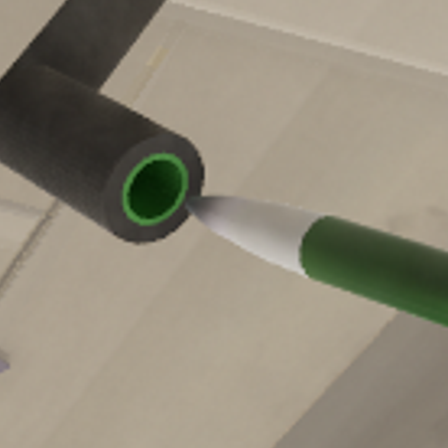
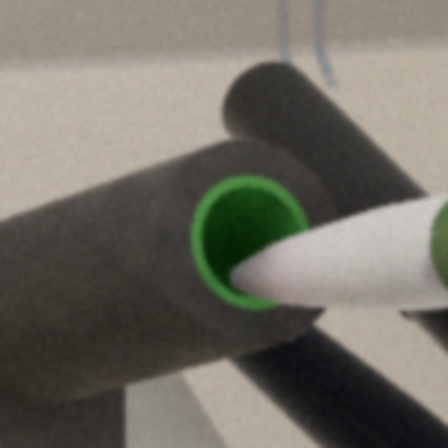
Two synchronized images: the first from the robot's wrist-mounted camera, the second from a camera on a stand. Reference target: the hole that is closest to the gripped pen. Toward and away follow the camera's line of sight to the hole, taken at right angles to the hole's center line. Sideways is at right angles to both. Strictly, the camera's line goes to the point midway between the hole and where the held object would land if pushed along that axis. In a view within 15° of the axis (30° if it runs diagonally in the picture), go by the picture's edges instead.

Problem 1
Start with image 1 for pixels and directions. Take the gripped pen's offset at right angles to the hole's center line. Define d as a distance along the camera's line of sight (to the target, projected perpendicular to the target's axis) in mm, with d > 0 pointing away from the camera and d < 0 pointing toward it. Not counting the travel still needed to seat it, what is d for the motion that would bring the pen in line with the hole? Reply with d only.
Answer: -4.4
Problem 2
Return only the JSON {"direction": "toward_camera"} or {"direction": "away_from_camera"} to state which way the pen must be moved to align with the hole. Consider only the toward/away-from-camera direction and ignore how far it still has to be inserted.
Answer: {"direction": "toward_camera"}
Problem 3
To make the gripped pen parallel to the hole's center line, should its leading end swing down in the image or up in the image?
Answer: Up
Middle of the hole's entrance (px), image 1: (155, 189)
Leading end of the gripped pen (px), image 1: (187, 202)
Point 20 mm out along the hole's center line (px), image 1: (232, 233)
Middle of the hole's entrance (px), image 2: (251, 242)
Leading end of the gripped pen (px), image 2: (234, 279)
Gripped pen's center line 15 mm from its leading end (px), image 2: (344, 265)
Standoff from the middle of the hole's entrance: 2.3 mm
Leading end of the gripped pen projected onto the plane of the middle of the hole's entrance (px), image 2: (220, 283)
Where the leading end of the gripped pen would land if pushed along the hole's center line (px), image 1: (178, 197)
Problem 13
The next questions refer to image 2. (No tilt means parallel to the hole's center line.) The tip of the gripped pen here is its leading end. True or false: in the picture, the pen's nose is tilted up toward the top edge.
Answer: True
